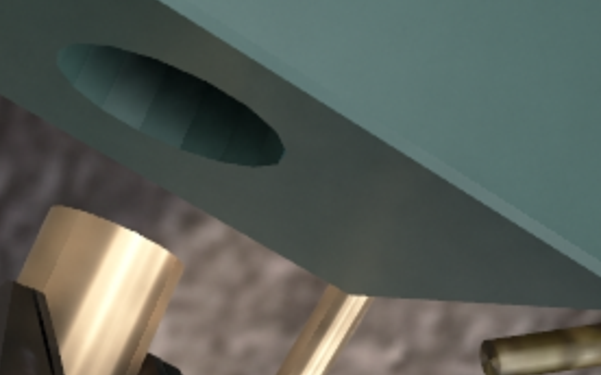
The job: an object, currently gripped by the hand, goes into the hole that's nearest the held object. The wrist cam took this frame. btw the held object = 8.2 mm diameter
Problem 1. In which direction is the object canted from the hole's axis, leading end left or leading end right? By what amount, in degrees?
Left, 1 deg

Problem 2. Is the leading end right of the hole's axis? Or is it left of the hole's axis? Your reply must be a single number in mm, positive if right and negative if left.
0.5

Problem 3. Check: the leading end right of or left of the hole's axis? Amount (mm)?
Right, 0.5 mm

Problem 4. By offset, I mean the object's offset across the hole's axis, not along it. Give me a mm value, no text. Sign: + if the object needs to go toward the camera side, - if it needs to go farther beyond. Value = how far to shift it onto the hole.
2.5

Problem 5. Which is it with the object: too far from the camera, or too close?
Too far from the camera, 2.5 mm.

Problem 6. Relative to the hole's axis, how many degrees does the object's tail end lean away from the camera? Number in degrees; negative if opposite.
1
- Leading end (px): (117, 238)
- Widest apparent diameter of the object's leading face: 146 px
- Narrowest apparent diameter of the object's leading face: 25 px
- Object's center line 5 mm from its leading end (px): (80, 318)
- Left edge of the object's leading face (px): (49, 208)
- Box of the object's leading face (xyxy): [51, 205, 185, 270]
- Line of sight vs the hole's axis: 73 deg
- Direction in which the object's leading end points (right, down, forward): [0.42, -0.90, 0.15]
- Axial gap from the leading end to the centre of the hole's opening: 7.5 mm
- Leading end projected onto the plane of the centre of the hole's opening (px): (170, 122)
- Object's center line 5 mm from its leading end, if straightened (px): (80, 318)
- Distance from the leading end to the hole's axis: 2.5 mm
